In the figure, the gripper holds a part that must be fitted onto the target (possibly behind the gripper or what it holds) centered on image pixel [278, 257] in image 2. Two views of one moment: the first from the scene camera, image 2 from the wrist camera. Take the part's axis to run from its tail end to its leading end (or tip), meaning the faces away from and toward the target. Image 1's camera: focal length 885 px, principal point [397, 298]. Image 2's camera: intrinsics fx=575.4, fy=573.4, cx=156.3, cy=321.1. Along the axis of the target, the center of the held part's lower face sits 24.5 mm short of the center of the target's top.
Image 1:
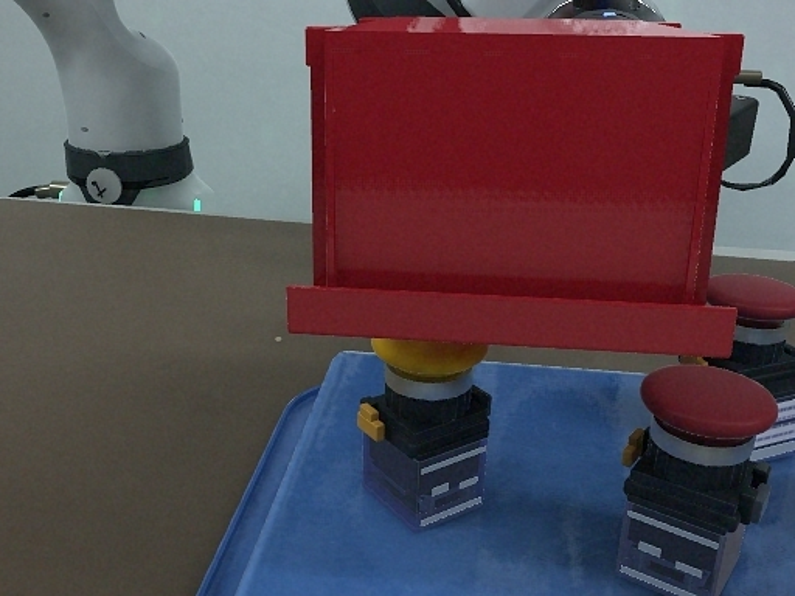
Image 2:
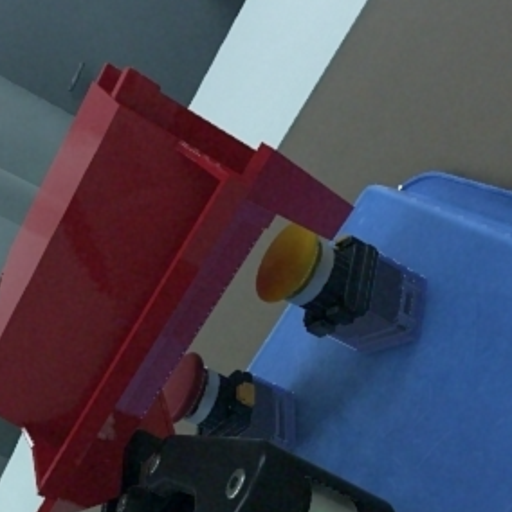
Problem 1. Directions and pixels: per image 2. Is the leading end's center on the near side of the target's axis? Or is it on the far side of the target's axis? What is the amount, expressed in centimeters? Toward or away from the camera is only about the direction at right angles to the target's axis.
far side, 0.13 cm
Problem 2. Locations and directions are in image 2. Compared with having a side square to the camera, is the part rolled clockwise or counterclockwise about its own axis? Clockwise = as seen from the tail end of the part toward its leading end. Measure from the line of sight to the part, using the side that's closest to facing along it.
clockwise
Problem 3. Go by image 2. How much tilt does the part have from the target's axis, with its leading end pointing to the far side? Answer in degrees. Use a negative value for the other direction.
3.0
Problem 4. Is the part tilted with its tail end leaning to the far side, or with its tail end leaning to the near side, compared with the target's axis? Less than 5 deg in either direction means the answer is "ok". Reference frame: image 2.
ok
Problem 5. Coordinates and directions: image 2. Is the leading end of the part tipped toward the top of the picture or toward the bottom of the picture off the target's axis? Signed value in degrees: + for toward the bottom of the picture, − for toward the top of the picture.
0.9
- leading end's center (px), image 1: [505, 265]
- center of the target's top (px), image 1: [430, 331]
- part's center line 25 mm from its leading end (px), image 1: [509, 190]
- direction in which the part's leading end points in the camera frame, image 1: [-0.01, 0.95, 0.33]
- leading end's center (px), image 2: [205, 280]
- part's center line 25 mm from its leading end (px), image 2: [155, 255]
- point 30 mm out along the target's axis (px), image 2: [220, 227]
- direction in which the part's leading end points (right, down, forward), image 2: [0.86, 0.40, 0.33]
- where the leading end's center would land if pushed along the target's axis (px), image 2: [251, 303]
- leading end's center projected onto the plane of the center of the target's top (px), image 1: [499, 333]
